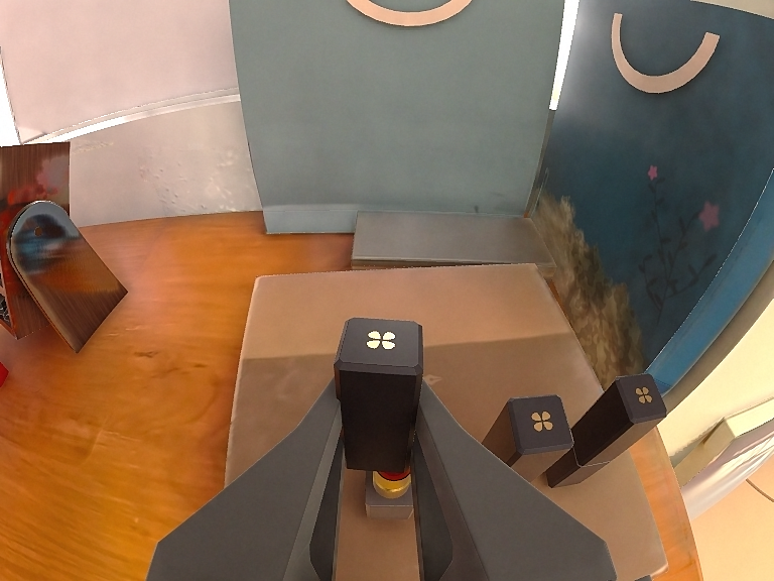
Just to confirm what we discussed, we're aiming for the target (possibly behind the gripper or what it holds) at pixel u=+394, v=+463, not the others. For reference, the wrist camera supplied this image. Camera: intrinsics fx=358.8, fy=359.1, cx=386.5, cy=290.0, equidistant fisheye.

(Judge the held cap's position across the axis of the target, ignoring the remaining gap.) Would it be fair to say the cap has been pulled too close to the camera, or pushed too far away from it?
pushed
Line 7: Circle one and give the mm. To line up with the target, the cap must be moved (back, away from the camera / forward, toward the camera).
Forward, toward the camera, 3.2 mm
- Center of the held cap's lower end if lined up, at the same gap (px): [395, 455]
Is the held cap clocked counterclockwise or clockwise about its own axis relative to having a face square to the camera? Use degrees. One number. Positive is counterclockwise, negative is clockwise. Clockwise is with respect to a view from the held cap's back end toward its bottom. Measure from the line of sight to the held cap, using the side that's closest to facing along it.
-3
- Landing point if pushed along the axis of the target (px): [377, 453]
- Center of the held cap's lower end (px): [378, 444]
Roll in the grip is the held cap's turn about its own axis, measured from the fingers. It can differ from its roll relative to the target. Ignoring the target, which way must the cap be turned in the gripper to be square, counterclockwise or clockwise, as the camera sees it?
It must be turned counterclockwise in the gripper.
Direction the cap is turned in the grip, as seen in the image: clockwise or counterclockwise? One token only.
clockwise
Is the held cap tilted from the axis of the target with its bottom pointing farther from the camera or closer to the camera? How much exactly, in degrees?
Closer, 14°
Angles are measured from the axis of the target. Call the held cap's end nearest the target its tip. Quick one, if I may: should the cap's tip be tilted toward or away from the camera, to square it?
Away
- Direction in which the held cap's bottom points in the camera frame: [-0.03, 0.86, 0.50]
